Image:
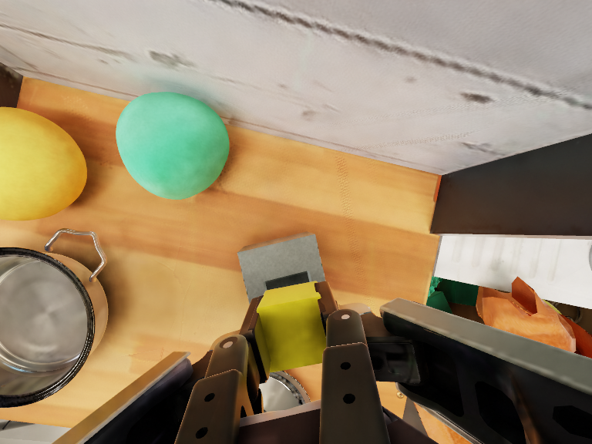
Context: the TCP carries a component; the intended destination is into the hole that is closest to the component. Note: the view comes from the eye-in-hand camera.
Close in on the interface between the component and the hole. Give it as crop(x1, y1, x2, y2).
crop(220, 240, 340, 360)
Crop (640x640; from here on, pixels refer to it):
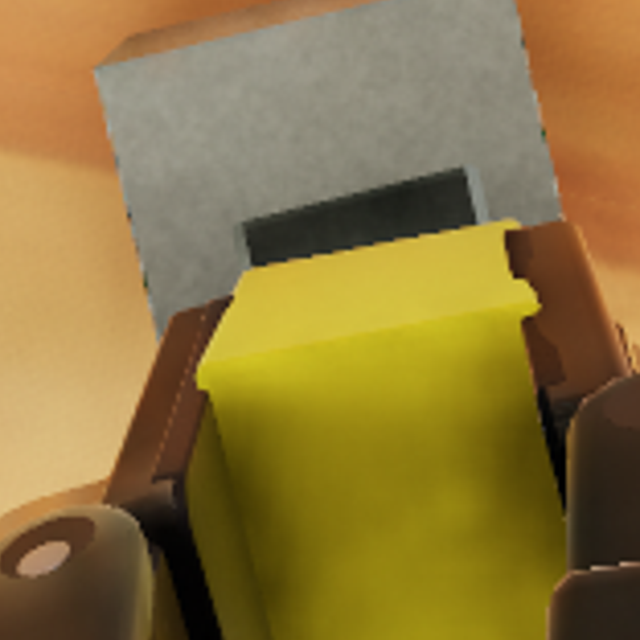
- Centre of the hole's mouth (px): (382,315)
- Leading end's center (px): (406,380)
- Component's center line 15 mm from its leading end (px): (403,439)
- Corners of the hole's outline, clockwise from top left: (230,224), (476,162), (532,404), (287,470)
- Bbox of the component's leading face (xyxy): [239, 214, 573, 544]
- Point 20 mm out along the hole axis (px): (396,371)
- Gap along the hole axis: 25.4 mm
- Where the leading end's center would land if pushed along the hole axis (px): (387,307)
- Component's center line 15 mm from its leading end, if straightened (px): (421,436)
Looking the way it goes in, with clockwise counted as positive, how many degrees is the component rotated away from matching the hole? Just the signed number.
+2
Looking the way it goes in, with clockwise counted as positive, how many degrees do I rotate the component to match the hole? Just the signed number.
-2
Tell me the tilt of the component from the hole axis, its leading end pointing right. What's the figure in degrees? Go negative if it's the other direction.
6
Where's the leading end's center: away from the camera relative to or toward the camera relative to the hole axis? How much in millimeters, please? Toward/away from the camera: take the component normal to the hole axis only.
0.8 mm toward
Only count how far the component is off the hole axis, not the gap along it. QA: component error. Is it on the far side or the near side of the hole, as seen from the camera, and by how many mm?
Near side, 0.8 mm
